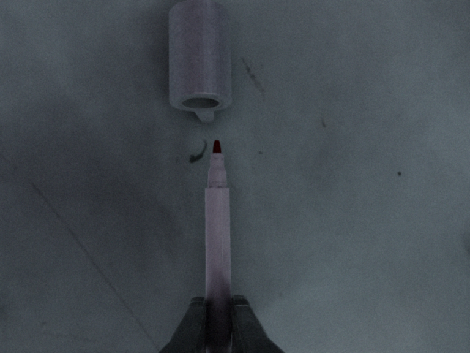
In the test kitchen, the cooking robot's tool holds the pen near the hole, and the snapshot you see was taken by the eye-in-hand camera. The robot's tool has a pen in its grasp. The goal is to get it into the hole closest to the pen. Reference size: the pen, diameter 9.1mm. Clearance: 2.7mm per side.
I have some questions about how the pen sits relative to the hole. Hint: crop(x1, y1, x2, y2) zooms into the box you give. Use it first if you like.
crop(130, 70, 310, 250)
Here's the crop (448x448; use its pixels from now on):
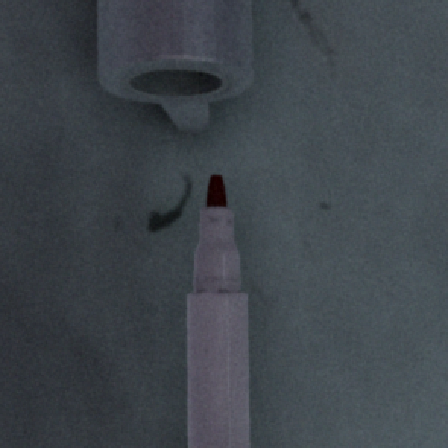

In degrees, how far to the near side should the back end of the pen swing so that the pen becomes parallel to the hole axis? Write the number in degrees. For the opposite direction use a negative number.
0

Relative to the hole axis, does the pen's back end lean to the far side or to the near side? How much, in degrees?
0 deg

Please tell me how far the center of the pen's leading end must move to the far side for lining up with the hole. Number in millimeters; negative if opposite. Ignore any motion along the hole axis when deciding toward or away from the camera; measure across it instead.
2

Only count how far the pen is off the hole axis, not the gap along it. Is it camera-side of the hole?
Yes.
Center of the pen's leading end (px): x=216, y=174
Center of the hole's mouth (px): x=176, y=83
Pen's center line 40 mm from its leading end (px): x=218, y=439
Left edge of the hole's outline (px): x=129, y=83
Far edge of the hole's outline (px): x=177, y=96
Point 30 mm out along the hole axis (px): x=178, y=274
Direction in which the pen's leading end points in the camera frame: [-0.01, -1.00, 0.10]
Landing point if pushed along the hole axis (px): x=214, y=78
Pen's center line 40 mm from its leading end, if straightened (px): x=221, y=439
